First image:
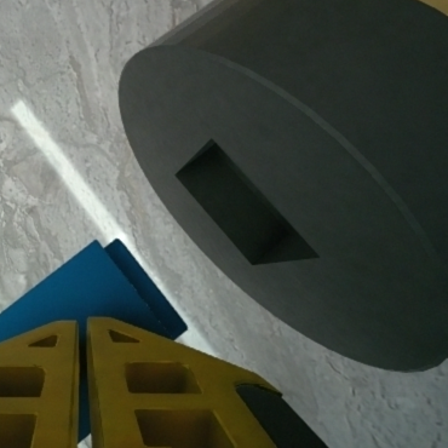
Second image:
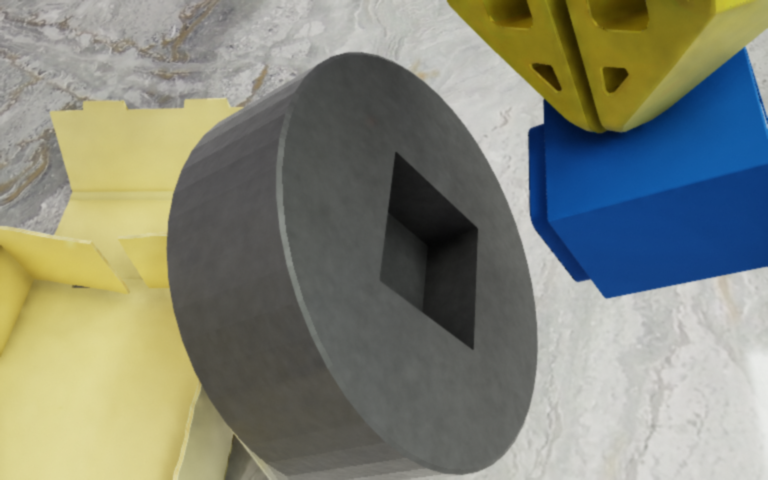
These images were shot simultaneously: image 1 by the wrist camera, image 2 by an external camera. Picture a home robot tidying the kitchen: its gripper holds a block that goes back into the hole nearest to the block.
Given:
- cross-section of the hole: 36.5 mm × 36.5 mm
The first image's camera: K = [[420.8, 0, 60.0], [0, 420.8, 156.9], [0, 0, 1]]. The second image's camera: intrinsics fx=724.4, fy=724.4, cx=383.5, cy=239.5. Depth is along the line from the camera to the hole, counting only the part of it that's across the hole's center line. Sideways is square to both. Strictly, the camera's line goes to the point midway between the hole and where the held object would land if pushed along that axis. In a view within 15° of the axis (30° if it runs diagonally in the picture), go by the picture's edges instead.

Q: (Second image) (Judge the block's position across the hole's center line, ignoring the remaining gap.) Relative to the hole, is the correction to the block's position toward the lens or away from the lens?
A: Away from the lens

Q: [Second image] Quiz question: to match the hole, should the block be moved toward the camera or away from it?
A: Away from it

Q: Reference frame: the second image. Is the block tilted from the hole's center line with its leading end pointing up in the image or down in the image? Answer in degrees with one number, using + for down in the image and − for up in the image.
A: -4

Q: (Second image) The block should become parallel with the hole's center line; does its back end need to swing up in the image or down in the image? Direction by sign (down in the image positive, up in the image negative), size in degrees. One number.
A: -4

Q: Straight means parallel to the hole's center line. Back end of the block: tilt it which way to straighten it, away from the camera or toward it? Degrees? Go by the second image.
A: Toward the camera, 4°

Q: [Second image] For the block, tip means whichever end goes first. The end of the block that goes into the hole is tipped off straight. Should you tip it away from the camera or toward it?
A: away

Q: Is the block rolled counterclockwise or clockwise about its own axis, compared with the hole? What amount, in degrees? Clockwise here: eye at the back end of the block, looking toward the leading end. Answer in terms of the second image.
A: 1° counterclockwise

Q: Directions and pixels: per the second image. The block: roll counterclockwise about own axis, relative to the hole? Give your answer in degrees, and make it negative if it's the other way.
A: 1
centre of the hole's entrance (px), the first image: (234, 208)
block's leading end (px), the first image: (147, 279)
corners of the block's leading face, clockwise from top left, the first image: (118, 235), (191, 330), (172, 317), (114, 242)
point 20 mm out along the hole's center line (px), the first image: (180, 252)
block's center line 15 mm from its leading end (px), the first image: (102, 315)
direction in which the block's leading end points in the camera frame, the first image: [0.80, -0.60, 0.08]
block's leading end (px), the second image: (553, 205)
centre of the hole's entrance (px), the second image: (434, 251)
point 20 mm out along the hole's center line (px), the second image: (507, 226)
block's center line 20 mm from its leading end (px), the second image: (648, 179)
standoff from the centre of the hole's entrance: 32.2 mm
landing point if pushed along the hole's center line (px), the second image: (431, 248)
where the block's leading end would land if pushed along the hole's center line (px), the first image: (236, 207)
